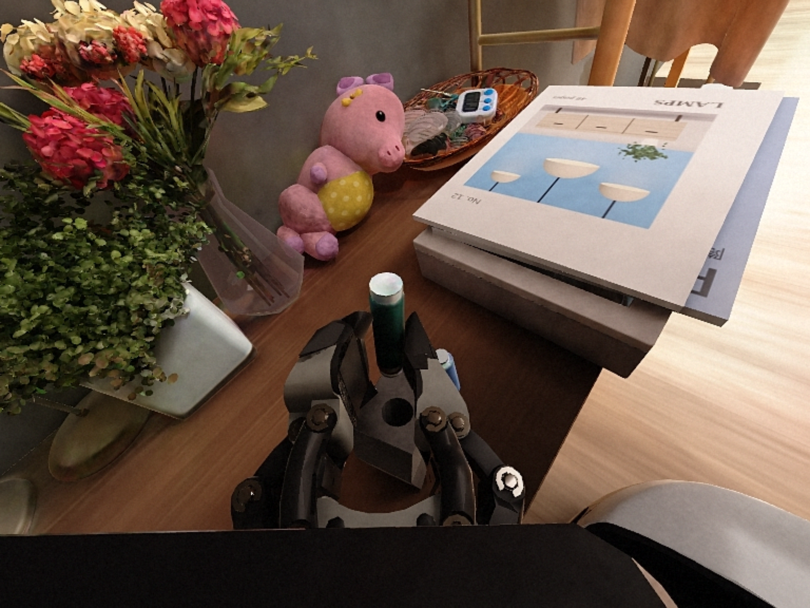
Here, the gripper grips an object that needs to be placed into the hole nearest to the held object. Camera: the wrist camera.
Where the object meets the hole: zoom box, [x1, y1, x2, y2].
[330, 270, 500, 440]
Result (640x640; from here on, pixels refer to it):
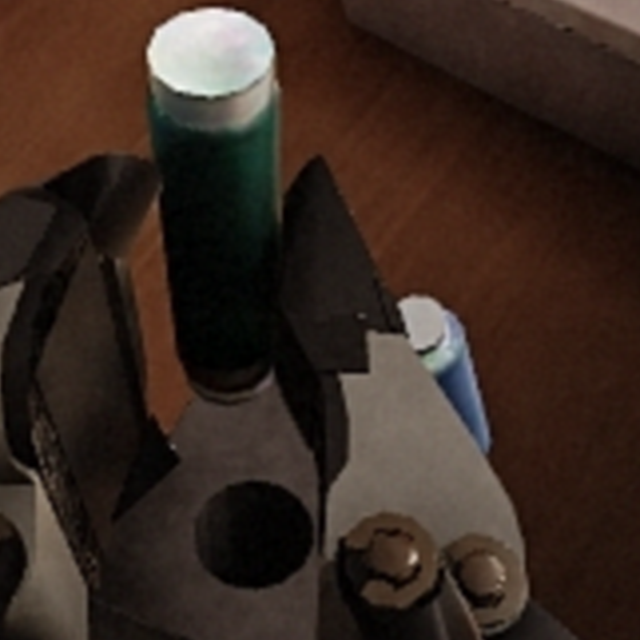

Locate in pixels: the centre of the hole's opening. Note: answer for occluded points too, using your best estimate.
x=253, y=532

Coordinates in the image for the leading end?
x=229, y=364

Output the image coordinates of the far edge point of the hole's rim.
x=250, y=480

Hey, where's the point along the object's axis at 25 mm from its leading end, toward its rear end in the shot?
x=223, y=270

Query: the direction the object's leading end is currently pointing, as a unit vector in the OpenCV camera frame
[0.00, 0.68, 0.74]

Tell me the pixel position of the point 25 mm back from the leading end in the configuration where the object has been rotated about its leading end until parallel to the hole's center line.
x=223, y=250

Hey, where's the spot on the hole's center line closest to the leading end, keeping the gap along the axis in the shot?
x=249, y=430

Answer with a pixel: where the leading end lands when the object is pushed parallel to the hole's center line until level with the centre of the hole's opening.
x=234, y=467

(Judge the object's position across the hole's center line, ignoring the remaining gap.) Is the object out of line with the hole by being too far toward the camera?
No

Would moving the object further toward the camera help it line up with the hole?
Yes

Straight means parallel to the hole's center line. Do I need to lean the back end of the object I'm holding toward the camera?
No.

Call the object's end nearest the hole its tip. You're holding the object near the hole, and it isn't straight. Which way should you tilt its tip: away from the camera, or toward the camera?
toward
